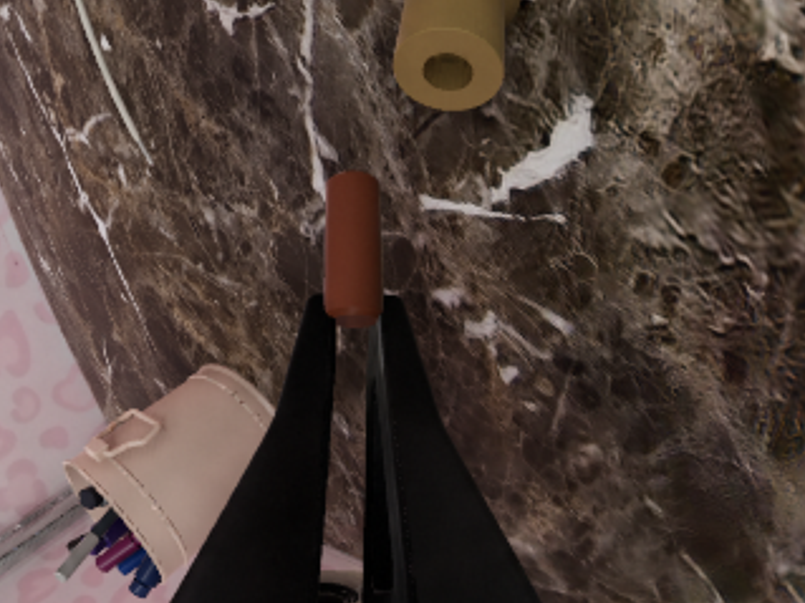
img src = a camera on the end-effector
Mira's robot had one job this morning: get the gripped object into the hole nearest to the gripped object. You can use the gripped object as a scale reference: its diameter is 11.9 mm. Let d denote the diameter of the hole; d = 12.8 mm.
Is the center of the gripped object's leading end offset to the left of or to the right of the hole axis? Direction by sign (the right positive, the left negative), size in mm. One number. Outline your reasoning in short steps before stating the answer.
Leading end at (352, 180), hole at (447, 72)
Gap along the axis ≈ 35.2 mm
Pushed straight in, it lands at (377, 71)
Its miss has a component of 69.2 px to the left
Scale that way ≈ 3.96 px/mm
Offset = 69.2 / 3.96 = 17.5 mm
Final answer: -17.5

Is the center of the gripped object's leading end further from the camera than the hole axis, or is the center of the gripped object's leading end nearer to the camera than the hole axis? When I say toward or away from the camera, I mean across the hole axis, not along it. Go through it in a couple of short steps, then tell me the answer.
Leading end at (352, 180), hole at (447, 72)
Gap along the axis ≈ 35.2 mm
Pushed straight in, it lands at (377, 71)
Its miss has a component of 11.7 px further from the camera
Scale that way ≈ 2.85 px/mm
Offset = 11.7 / 2.85 = 4.1 mm
Final answer: Further

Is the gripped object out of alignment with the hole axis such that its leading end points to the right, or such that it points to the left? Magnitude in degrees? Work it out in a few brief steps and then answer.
Leading end at (352, 180)
30 mm back along its center line: (354, 311)
If it were straight, that would be at (323, 302)
The difference has a component of 30.5 px to the right
At about 5.06 px/mm, that's 30.5 / 5.06 = 6.0 mm
Its rear end leans asin(6.0 / 30) = 12° that way, so its leading end points to the left
Final answer: 12° left

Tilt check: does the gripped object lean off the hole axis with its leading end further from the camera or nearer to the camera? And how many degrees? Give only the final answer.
6° nearer

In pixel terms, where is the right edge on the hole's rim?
(473, 77)

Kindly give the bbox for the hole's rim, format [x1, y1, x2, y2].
[422, 53, 473, 90]

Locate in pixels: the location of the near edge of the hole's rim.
(452, 53)

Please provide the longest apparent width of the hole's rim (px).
51

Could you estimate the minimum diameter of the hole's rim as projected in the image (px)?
37

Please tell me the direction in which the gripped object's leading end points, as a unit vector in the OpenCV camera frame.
[0.02, -0.88, 0.47]

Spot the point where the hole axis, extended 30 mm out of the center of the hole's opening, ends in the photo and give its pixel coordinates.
(436, 165)
